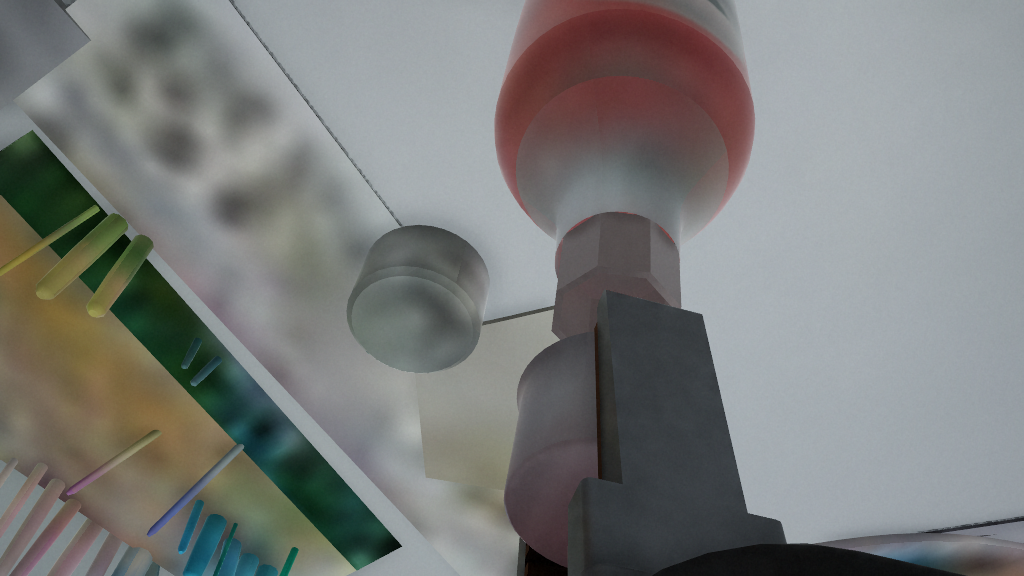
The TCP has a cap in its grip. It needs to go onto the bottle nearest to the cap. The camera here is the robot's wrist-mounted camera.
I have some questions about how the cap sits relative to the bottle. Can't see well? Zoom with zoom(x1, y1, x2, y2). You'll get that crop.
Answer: zoom(420, 190, 790, 560)
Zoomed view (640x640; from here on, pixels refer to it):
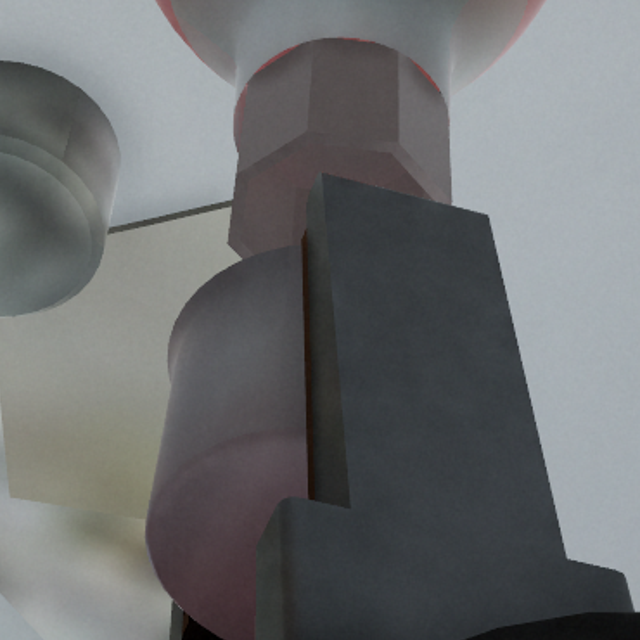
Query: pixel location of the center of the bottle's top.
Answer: [336, 223]
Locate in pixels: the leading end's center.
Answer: [334, 374]
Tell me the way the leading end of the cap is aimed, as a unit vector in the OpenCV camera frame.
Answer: [0.14, -0.59, 0.79]
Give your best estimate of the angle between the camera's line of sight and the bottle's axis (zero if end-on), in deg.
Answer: 38
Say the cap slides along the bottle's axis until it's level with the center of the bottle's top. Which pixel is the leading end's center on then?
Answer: [341, 210]
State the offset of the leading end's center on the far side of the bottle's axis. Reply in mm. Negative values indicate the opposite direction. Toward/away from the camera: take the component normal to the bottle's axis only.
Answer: -1.7
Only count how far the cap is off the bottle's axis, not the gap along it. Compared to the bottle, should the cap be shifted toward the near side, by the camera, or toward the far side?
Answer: Toward the far side, 1.7 mm.
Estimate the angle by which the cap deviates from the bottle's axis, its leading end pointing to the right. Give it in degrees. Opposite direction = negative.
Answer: 1
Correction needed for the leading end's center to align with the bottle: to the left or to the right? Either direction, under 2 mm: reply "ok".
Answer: ok
